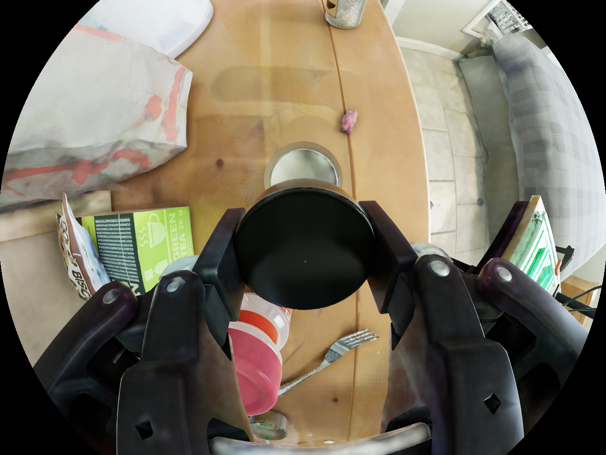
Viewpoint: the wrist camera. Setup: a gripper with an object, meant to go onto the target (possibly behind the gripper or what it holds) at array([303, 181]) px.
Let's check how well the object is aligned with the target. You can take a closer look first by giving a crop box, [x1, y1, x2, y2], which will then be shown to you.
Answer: [180, 80, 420, 320]
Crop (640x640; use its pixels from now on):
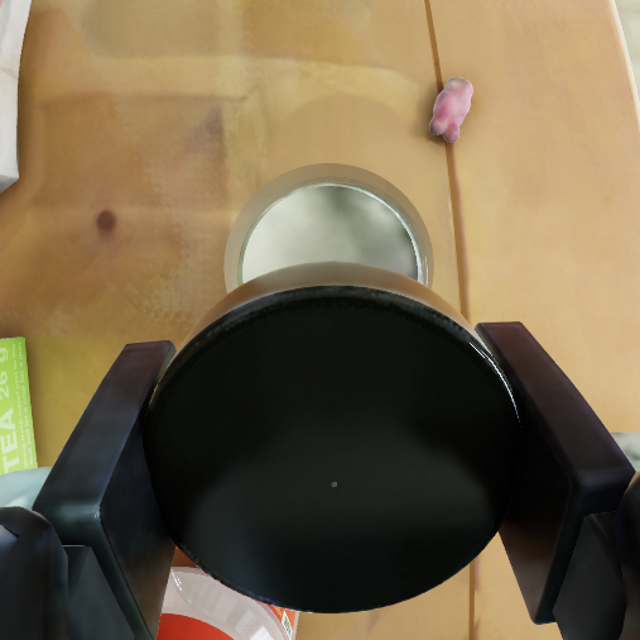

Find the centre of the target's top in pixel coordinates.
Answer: (330,271)

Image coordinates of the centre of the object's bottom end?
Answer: (332,429)

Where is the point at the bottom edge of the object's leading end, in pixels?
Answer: (331,557)

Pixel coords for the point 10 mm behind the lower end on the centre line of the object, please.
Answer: (333,471)

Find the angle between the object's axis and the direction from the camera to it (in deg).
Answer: 29°

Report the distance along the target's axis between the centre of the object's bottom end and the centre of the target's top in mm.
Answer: Can't tell exactly when looking along the axis: about 41 to 54 mm. A side view would settle it.

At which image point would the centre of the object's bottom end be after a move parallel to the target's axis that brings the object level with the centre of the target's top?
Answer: (336,390)

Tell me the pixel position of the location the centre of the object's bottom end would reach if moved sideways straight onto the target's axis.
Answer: (322,237)

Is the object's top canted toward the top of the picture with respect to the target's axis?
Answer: no

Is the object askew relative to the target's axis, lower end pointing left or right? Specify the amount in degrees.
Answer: left, 2°

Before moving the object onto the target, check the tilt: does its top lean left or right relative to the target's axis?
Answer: right

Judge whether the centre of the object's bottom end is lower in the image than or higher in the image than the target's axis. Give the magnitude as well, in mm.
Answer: lower, 25.2 mm

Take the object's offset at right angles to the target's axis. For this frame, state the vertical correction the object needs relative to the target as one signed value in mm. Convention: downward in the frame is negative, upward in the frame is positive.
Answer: +25.2 mm
